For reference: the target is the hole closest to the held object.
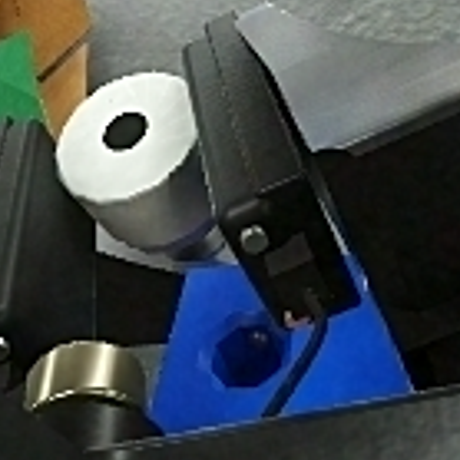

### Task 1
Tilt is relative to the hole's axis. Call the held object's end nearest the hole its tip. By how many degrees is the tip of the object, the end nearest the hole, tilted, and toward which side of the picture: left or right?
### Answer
7° to the right

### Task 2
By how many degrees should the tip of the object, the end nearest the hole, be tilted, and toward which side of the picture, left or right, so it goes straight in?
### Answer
7° to the left

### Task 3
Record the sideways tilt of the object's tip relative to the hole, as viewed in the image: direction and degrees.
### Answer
Right, 7°

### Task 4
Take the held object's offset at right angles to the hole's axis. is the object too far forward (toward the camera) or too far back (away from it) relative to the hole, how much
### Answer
too far back, 2.2 mm

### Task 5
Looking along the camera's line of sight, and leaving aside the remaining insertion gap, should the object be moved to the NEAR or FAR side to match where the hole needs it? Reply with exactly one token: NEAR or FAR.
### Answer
NEAR

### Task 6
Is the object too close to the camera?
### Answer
No.

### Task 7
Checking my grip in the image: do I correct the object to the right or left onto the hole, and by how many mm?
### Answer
Left, 1.5 mm

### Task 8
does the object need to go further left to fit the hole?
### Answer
yes

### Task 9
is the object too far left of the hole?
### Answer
no

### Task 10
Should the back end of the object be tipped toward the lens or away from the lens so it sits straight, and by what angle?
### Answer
Away from the lens, 16°
